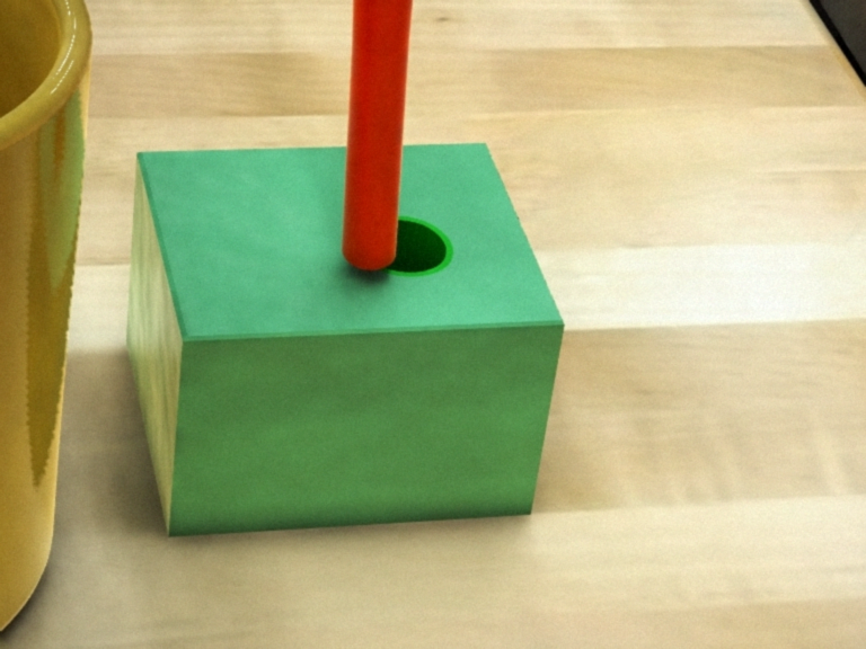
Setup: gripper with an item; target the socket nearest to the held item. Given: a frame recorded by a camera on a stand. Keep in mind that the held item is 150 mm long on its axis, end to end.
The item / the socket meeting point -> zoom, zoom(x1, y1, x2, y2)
zoom(150, 60, 480, 390)
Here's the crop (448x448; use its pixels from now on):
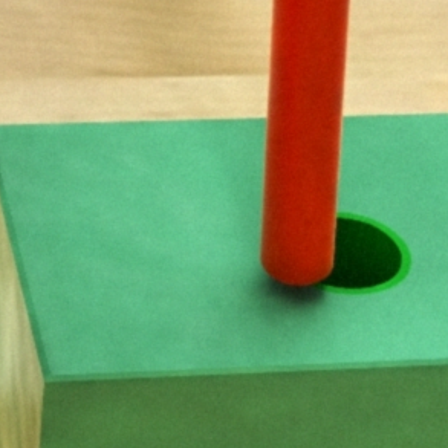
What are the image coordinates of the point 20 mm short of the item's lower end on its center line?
[303, 133]
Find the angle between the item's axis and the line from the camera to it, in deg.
49°
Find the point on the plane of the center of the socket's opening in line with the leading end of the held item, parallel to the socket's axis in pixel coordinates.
[293, 281]
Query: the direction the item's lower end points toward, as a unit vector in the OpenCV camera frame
[-0.06, 0.74, 0.67]
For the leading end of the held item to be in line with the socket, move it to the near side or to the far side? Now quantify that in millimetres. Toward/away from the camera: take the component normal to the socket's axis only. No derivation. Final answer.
far side, 7.7 mm
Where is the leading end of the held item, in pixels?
[296, 259]
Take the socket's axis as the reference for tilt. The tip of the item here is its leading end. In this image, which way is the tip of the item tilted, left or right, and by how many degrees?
Right, 3 degrees
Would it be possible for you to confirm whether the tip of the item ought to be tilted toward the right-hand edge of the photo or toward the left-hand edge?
It ought to be tilted toward the left-hand edge.
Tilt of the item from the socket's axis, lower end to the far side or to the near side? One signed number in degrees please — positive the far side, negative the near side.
+6
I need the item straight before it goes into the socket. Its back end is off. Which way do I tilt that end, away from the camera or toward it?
Away from the camera.
